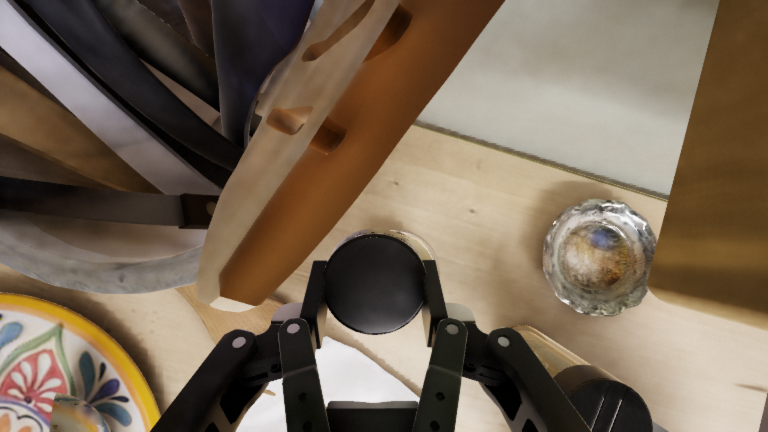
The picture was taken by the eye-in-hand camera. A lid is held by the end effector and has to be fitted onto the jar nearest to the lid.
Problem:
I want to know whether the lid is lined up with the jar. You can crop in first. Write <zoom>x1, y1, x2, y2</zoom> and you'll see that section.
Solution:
<zoom>250, 140, 500, 390</zoom>
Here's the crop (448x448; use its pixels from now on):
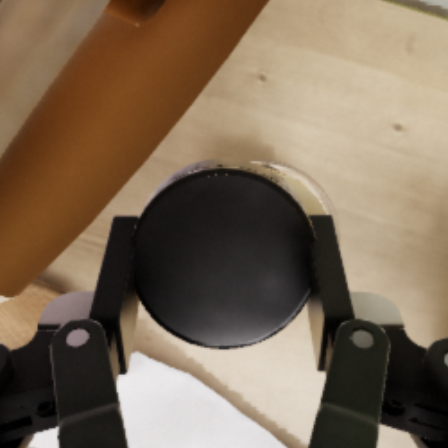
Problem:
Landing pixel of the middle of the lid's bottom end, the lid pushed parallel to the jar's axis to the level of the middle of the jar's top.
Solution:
[224, 240]
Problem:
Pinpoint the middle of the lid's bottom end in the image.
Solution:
[224, 245]
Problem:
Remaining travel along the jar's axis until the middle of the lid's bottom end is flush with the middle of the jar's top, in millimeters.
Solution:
Unclear from nearly end-on: roughly 0 to 18 mm. A look from the side would settle it.
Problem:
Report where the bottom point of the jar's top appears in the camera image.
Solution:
[265, 316]
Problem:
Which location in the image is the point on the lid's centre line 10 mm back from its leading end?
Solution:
[223, 257]
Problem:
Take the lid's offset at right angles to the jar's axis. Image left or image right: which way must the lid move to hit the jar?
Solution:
Image right
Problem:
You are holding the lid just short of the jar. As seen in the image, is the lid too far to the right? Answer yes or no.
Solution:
No
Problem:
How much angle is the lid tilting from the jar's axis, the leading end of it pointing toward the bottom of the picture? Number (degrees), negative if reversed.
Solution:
-11
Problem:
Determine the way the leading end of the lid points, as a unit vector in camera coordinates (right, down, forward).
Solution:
[-0.01, -0.15, 0.99]
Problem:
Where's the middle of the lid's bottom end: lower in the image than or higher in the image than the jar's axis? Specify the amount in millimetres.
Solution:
Lower, 0.1 mm
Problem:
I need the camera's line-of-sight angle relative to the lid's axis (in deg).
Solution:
19 degrees
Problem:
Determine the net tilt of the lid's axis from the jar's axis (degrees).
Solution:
11 degrees
